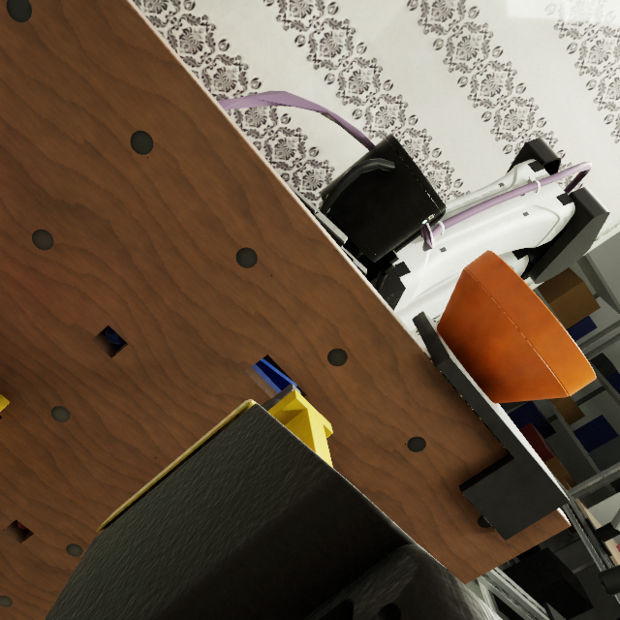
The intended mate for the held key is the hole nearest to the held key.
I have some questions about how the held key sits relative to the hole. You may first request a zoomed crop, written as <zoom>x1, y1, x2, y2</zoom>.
<zoom>200, 290, 330, 420</zoom>
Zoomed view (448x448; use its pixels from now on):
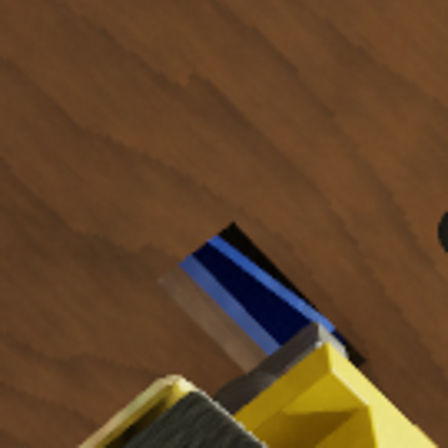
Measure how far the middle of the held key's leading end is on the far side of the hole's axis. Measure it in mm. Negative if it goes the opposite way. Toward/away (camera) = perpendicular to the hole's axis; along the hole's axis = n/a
-3
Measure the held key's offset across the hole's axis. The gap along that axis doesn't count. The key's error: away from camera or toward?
Toward the camera.
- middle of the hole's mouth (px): [262, 320]
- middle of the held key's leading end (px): [255, 394]
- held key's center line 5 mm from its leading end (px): [258, 427]
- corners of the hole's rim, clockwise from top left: [158, 280], [232, 223], [365, 360], [290, 414]
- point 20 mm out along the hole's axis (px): [242, 446]
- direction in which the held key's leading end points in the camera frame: [-0.11, -0.36, 0.93]
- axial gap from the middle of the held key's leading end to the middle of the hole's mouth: 17 mm
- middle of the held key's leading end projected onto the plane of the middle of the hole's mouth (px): [271, 294]
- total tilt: 7.4°
